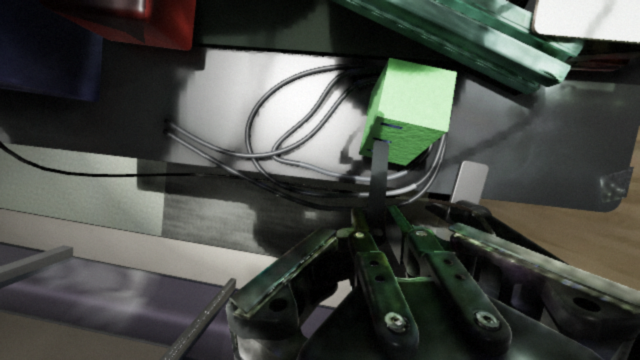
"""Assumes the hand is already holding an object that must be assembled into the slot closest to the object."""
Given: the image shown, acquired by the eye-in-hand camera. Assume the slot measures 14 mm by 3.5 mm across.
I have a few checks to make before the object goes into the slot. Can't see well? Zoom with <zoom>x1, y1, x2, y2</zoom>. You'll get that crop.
<zoom>330, 110, 430, 210</zoom>
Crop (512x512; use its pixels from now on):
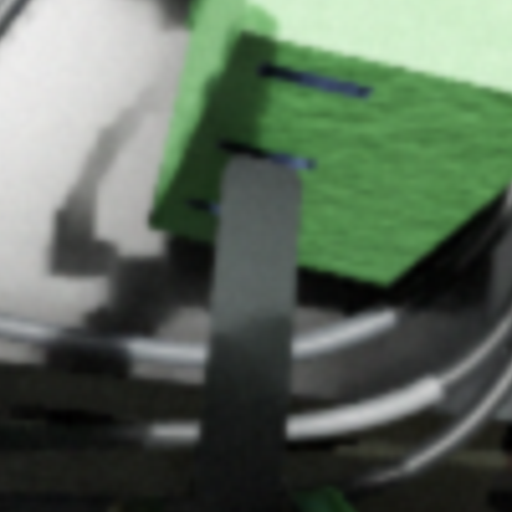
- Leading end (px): (265, 161)
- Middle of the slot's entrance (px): (265, 155)
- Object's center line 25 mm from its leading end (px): (250, 306)
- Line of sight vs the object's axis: 58°
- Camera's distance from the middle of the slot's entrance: 20.6 cm
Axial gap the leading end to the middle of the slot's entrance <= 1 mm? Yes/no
Yes
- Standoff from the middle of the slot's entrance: 0.9 mm
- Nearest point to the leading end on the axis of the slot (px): (264, 160)
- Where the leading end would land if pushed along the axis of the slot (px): (266, 156)
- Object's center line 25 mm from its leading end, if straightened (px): (233, 312)
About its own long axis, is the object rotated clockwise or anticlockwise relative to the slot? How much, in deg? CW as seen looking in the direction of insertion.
Hard to tell from this view: probably between 19° clockwise and 10° anticlockwise. A closer look or another angle would help.
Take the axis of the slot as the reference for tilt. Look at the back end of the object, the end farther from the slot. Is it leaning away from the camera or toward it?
Toward it
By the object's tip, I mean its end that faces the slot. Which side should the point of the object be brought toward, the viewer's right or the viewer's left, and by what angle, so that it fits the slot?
The viewer's right, 5°
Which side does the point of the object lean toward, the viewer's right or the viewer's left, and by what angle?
The viewer's left, 5°
